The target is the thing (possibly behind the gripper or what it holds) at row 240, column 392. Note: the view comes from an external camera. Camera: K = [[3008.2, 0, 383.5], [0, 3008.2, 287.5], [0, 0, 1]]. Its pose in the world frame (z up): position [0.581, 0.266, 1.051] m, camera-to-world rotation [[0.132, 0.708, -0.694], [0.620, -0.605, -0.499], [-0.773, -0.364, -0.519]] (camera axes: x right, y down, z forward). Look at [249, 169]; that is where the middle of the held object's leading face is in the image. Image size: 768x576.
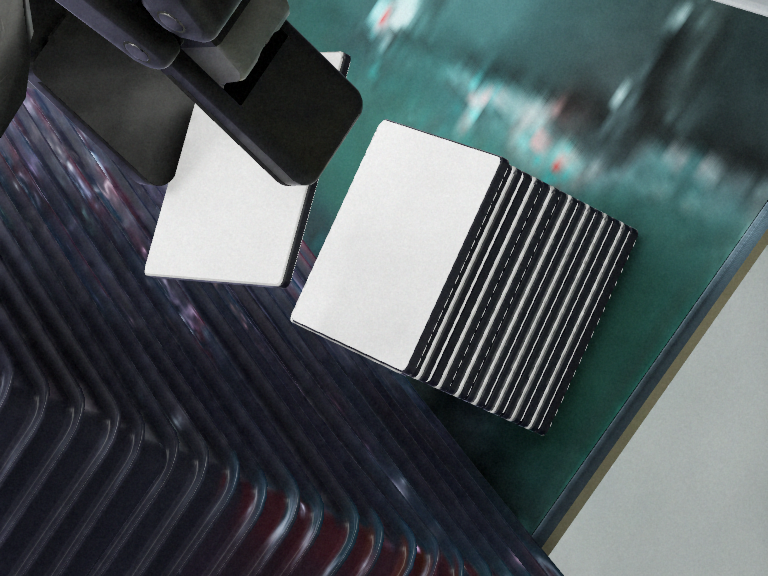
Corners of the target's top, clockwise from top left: [382, 116], [504, 155], [403, 374], [288, 320]
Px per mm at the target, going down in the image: 5.1
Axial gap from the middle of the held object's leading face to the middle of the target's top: 35.5 mm
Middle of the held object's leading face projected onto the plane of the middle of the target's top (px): [393, 239]
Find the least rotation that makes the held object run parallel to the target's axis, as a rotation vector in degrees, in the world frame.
[-1, -6, 0]
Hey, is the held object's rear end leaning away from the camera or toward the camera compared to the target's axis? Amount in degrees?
Toward, 4 deg
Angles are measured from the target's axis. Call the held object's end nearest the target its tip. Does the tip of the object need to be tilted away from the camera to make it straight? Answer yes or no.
no
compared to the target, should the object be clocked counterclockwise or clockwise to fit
clockwise
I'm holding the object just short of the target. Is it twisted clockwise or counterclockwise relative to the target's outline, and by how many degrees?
Counterclockwise, 11 degrees.
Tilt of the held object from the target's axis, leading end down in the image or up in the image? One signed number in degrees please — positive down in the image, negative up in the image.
-4
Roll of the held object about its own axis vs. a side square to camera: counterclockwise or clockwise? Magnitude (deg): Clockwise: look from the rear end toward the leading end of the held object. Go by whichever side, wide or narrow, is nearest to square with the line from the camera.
Counterclockwise, 11 deg
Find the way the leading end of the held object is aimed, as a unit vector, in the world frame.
[-0.10, 0.02, -1.00]
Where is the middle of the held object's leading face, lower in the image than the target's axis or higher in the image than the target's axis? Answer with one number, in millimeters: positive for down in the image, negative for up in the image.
-0.4
